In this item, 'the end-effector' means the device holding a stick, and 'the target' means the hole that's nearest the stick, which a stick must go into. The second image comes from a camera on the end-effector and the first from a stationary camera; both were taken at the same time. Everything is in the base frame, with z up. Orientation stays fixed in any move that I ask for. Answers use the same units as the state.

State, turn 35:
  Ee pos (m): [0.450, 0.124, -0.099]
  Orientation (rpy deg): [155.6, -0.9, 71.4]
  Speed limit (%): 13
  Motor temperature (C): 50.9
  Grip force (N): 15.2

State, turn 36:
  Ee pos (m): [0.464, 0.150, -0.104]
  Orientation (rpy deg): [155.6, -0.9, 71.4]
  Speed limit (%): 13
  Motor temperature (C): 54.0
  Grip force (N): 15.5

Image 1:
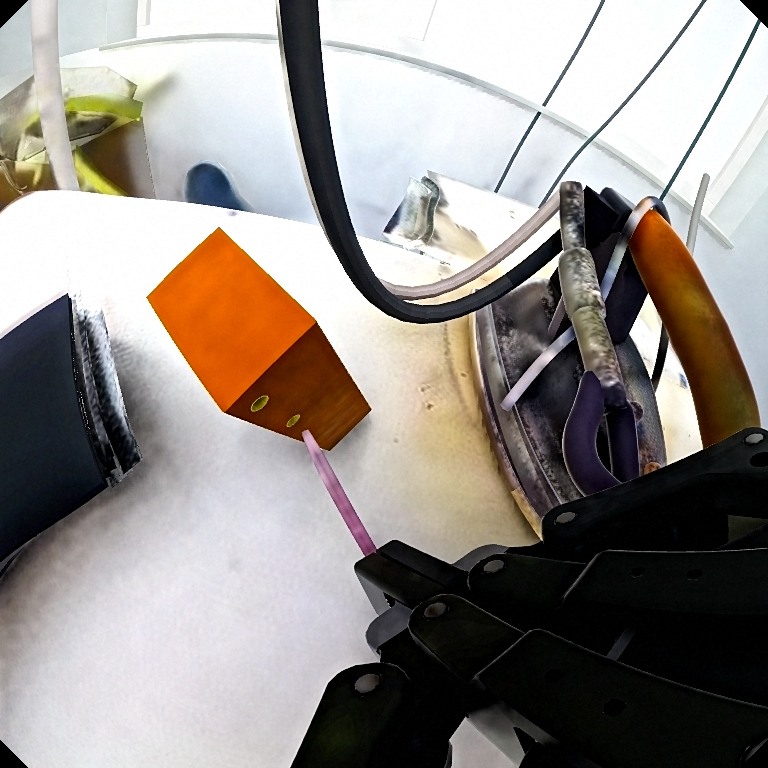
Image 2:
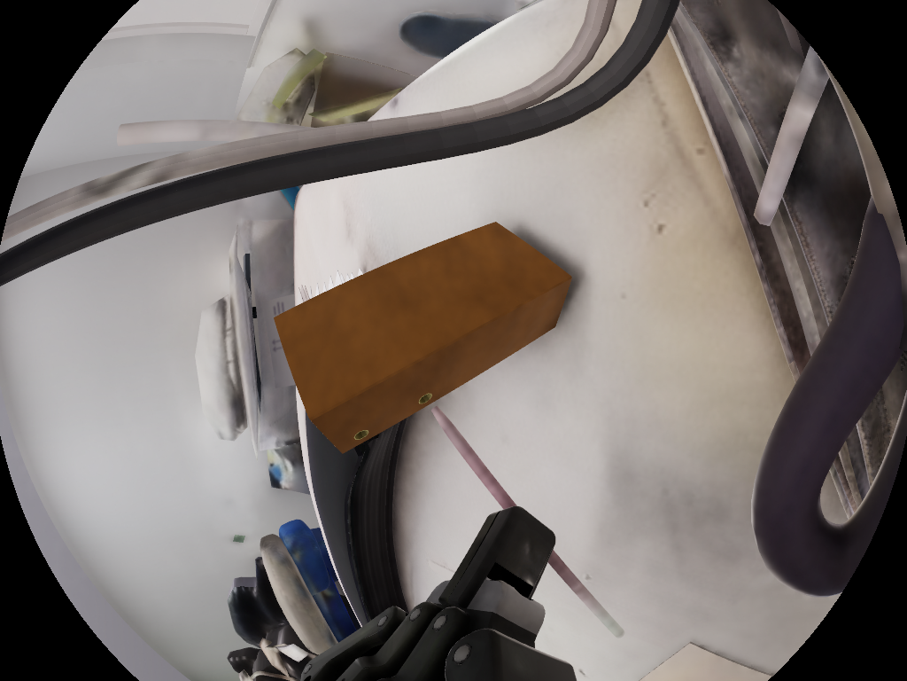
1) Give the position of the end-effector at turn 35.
[0.450, 0.124, -0.099]
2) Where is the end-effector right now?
[0.464, 0.150, -0.104]
